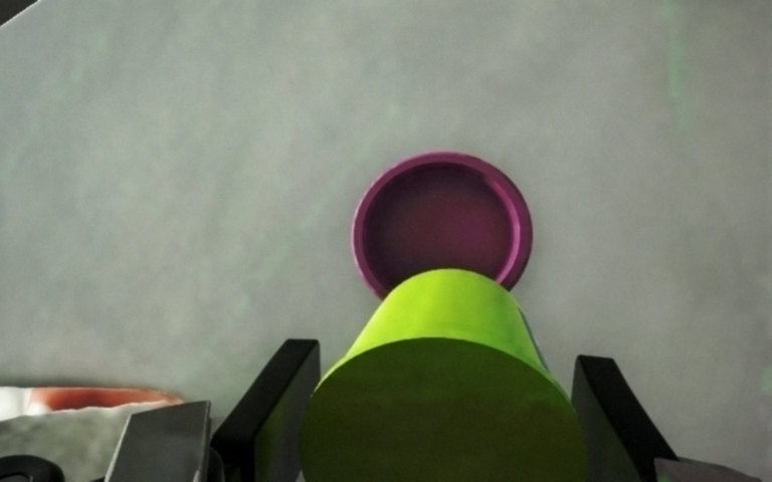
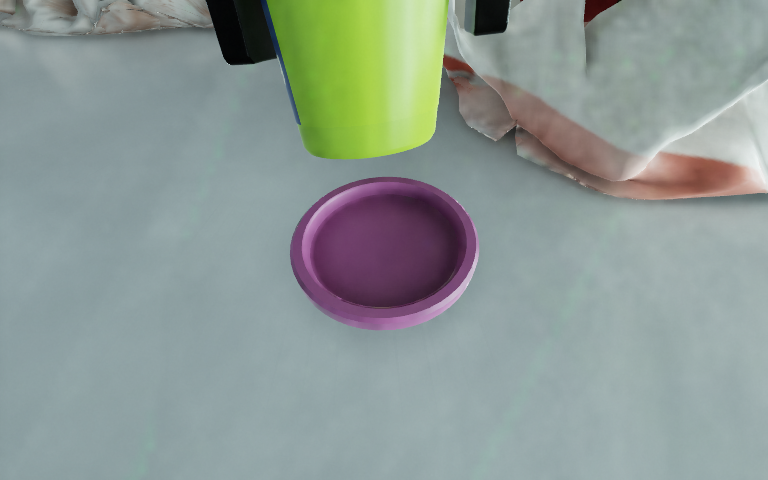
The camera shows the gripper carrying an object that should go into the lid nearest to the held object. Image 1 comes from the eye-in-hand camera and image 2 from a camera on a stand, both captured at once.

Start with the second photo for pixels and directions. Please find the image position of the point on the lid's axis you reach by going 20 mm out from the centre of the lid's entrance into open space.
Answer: (378, 182)
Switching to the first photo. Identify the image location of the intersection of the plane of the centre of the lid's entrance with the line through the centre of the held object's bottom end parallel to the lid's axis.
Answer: (453, 331)
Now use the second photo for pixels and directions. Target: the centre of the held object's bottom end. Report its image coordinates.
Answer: (369, 139)
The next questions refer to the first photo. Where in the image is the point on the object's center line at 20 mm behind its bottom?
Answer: (449, 375)
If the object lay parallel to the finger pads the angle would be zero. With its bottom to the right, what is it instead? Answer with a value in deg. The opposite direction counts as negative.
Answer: 0.0
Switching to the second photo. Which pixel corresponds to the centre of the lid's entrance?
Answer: (383, 236)
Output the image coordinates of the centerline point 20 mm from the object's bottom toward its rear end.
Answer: (359, 60)
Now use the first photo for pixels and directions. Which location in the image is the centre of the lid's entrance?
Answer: (438, 234)
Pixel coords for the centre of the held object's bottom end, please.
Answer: (449, 333)
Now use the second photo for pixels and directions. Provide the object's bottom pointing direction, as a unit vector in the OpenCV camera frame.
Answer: [0.11, 0.84, 0.54]
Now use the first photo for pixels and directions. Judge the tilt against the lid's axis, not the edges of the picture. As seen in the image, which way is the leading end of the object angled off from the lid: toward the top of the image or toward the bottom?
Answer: top
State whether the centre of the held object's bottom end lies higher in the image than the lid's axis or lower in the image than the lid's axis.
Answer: Lower
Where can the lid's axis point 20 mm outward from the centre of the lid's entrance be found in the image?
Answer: (429, 224)
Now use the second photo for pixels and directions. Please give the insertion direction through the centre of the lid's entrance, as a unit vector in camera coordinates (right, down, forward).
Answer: [0.05, 0.58, 0.82]
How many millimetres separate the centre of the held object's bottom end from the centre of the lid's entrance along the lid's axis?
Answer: 11.3 mm
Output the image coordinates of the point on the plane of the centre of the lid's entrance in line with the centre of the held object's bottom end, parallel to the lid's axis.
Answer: (372, 169)
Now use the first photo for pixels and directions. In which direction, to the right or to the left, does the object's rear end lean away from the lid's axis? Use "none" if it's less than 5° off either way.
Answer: none
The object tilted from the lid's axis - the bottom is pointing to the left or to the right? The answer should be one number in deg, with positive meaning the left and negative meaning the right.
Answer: 3.8
